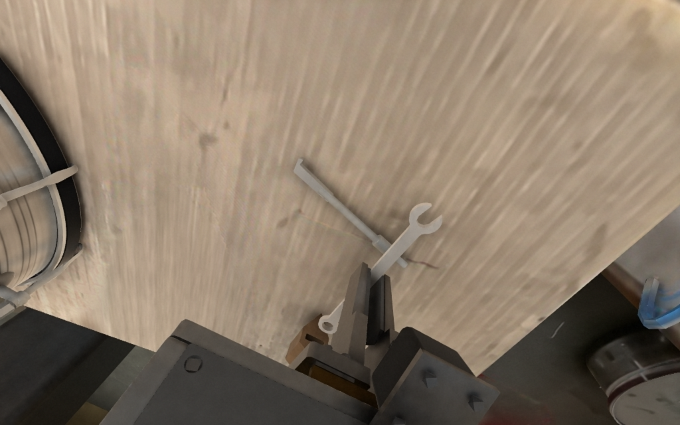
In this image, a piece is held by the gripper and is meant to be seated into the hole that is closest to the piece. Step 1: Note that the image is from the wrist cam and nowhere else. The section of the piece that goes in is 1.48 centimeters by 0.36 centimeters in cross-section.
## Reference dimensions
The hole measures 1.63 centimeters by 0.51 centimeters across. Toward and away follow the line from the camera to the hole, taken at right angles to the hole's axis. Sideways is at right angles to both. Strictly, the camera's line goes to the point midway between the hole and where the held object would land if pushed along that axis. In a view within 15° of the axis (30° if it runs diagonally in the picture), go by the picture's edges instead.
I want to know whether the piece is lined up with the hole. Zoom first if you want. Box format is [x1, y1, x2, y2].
[260, 280, 360, 380]
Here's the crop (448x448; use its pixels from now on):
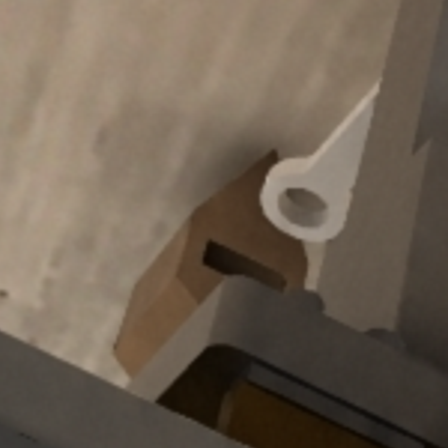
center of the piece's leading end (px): [285, 222]
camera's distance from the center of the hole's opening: 24.1 cm
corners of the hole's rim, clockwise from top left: [208, 238], [287, 276], [281, 302], [201, 263]
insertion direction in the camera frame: [-0.48, 0.73, 0.48]
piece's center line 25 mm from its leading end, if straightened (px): [356, 140]
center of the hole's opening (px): [244, 270]
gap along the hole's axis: 19.6 mm
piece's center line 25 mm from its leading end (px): [357, 142]
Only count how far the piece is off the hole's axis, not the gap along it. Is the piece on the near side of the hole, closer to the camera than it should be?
Yes
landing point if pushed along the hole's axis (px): [235, 280]
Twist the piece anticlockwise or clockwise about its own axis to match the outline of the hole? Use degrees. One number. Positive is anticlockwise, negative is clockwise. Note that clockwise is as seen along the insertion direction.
7
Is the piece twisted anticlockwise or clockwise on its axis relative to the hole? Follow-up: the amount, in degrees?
clockwise, 7 deg
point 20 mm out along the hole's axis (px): [296, 211]
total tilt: 1 deg
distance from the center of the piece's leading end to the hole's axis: 2.9 mm
